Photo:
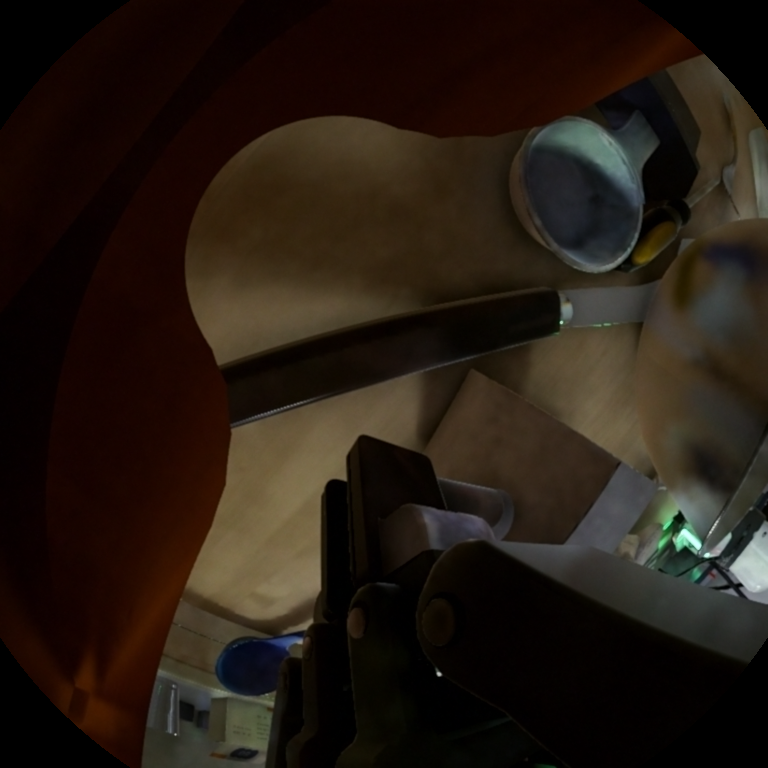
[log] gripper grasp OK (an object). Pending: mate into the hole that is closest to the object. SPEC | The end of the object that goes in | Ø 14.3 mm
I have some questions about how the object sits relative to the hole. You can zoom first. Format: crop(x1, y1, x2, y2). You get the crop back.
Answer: crop(430, 440, 560, 570)
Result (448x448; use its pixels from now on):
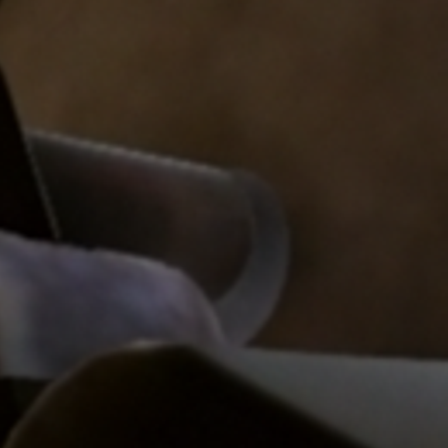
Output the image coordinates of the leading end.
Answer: (202, 238)
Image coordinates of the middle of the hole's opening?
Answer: (213, 264)
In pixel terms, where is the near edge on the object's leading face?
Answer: (256, 249)
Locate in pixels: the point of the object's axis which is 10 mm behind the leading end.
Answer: (132, 229)
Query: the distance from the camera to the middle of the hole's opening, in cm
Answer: 11.4 cm
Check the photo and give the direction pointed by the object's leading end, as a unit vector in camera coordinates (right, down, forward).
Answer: [0.85, 0.33, 0.42]
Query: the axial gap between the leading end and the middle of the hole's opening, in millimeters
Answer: 2.4
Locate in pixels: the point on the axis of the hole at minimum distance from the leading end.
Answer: (196, 260)
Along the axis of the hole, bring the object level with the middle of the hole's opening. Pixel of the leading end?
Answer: (218, 242)
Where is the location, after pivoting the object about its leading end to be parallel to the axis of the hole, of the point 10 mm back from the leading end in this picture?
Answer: (128, 218)
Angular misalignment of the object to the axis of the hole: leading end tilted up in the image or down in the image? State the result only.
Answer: Up
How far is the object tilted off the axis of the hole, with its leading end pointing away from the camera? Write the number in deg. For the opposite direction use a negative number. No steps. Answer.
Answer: 6
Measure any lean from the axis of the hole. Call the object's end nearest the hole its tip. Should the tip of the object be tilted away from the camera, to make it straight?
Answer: No
